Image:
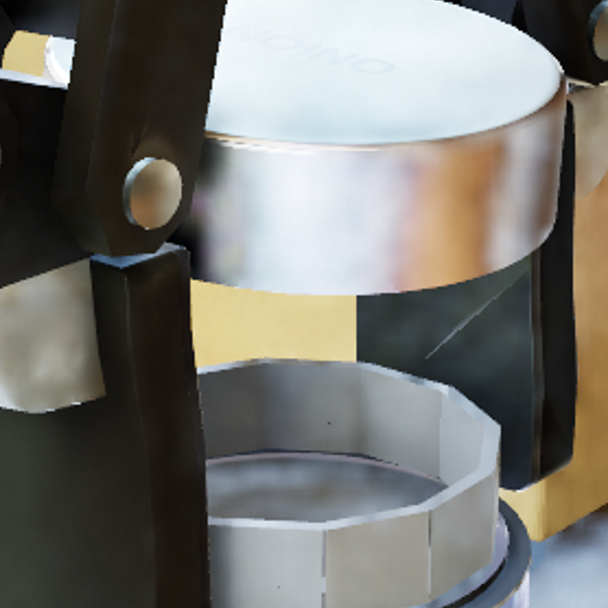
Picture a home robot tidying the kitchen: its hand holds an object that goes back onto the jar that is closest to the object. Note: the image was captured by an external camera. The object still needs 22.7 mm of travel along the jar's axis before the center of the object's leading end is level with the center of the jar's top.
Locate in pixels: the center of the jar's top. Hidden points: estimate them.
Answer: (291, 438)
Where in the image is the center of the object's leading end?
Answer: (301, 195)
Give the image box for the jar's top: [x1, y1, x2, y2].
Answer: [76, 357, 500, 529]
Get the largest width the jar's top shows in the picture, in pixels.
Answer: 424
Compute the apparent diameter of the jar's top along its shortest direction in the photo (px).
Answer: 171
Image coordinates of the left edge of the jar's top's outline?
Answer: (76, 437)
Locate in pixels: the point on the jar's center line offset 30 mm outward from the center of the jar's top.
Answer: (292, 112)
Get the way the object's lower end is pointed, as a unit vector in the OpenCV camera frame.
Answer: [-0.10, 0.90, 0.43]
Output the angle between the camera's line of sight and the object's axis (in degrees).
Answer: 68.8
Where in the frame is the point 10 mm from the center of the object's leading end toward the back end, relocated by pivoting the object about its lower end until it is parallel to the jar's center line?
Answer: (302, 82)
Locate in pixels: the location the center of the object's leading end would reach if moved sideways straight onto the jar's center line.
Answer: (292, 194)
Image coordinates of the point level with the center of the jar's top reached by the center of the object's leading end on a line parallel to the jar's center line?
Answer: (300, 438)
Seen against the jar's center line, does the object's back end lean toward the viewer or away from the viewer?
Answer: toward
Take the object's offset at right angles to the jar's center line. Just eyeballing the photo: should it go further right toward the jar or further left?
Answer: It should go further left.
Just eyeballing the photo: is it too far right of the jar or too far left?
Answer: It's too far right.
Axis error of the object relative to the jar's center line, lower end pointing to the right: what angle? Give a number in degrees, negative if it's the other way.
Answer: -2.5
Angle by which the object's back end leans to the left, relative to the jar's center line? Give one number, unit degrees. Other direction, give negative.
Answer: -2.5
